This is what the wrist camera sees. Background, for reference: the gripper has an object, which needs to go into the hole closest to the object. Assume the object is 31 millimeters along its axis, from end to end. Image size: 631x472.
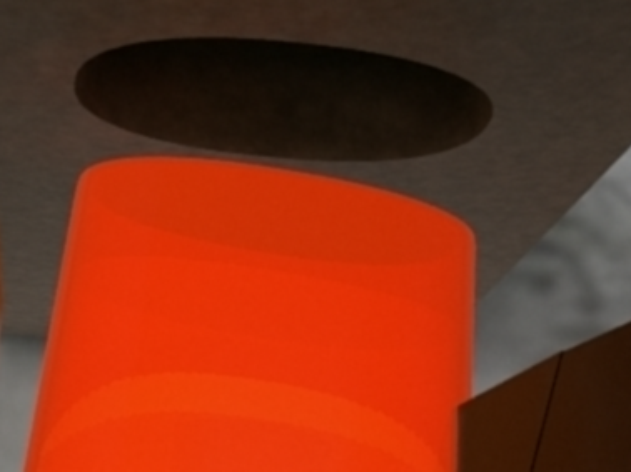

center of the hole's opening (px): (283, 104)
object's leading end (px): (275, 214)
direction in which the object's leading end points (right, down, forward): [0.13, -0.84, 0.53]
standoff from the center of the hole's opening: 6.5 mm
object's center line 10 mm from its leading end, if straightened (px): (272, 367)
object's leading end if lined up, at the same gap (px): (282, 195)
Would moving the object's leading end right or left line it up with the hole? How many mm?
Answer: 0.4 mm right
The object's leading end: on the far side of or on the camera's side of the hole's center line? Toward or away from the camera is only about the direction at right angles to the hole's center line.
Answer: far side
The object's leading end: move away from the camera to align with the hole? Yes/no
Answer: no
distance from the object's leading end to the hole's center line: 3.1 mm
